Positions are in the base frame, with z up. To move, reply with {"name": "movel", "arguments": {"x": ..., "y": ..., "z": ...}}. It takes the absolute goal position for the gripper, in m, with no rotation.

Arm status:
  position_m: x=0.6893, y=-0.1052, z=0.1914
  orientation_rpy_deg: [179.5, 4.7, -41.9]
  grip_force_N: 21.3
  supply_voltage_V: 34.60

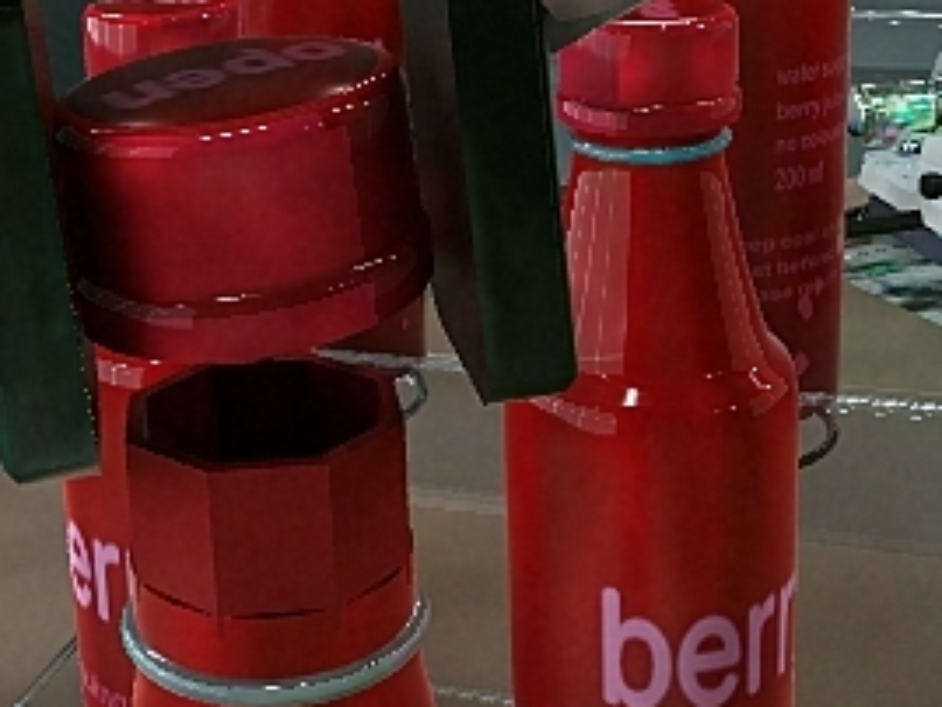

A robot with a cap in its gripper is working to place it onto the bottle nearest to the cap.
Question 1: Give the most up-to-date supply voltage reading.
34.60 V
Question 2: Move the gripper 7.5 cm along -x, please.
{"name": "movel", "arguments": {"x": 0.6143, "y": -0.1052, "z": 0.1914}}
